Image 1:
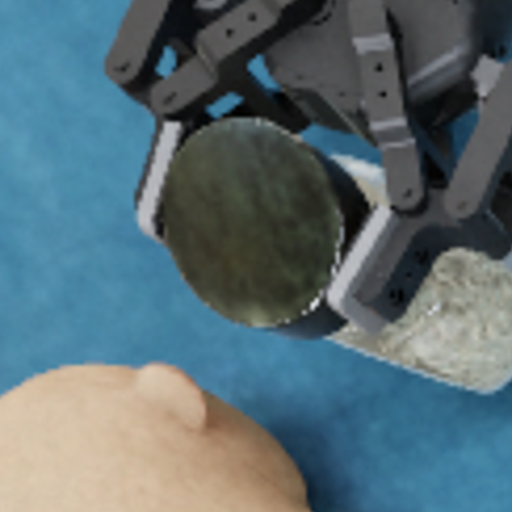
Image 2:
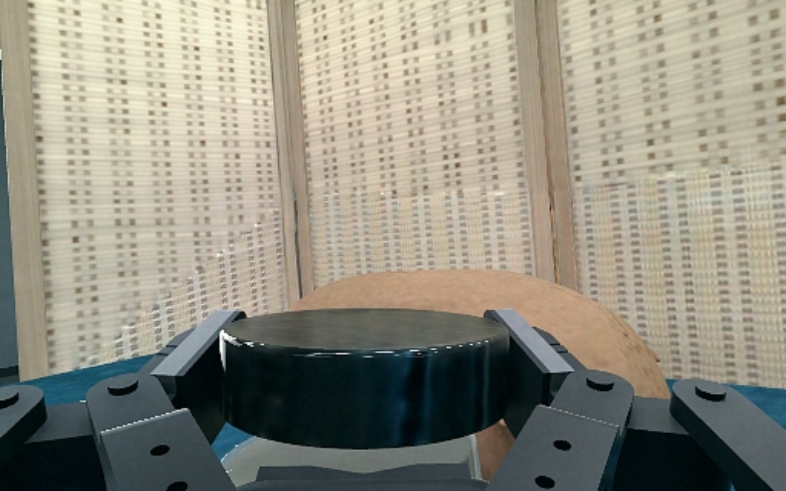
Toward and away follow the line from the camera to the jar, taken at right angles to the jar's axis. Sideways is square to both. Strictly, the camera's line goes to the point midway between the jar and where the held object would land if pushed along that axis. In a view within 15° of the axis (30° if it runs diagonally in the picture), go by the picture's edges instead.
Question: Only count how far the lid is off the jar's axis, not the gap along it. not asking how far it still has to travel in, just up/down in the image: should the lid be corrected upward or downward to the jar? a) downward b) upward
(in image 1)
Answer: b
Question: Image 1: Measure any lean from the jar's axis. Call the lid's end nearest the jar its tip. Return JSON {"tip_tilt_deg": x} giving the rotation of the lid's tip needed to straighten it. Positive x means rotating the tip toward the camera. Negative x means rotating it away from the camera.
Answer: {"tip_tilt_deg": -5.4}
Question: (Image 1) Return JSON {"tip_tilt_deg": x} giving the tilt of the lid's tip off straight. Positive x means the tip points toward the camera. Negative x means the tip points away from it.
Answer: {"tip_tilt_deg": 5.4}
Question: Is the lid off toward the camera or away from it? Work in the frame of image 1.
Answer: away
